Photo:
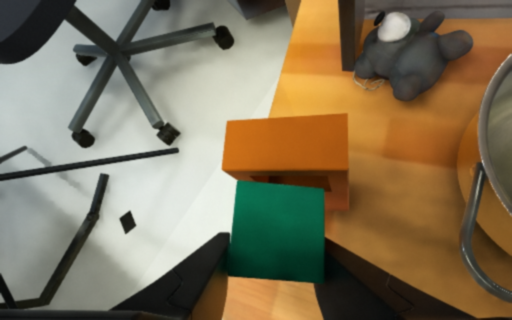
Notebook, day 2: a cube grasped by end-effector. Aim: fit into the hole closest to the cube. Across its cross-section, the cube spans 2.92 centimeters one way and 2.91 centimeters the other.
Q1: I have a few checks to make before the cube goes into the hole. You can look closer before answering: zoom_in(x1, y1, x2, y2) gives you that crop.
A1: zoom_in(80, 40, 360, 320)
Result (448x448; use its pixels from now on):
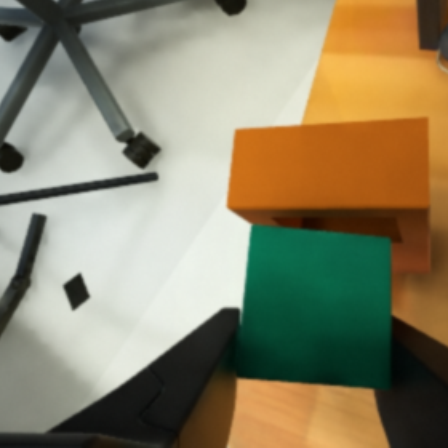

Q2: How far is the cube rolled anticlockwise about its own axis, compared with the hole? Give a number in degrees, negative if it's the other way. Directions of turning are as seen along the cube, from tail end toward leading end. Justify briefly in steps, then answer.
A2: Across its leading end, its midline runs from (249, 239) to (372, 251)
Matched to the hole, that would run from (253, 245) to (374, 245)
So it's rolled about 22° clockwise
=> -22

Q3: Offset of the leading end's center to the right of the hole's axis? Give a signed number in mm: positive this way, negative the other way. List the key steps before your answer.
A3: Leading end at (311, 245), hole at (341, 230)
Gap along the axis ≈ 7.3 mm
Pushed straight in, it lands at (313, 215)
Its miss has a component of 28.6 px to the left
Scale that way ≈ 3.95 px/mm
Offset = 28.6 / 3.95 = 7.2 mm
=> -7.2

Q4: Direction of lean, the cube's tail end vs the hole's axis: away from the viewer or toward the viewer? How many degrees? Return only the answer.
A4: toward, 3°

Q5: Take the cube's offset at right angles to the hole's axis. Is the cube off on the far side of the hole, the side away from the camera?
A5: No

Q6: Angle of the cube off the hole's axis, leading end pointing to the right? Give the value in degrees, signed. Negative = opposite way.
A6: 0

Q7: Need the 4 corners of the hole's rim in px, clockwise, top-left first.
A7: (269, 217), (395, 217), (402, 242), (300, 241)

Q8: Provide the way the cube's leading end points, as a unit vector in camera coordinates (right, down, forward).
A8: [0.08, -0.94, 0.33]

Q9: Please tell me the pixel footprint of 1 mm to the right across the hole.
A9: 3.7

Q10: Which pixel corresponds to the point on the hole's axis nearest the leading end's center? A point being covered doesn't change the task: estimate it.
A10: (340, 257)
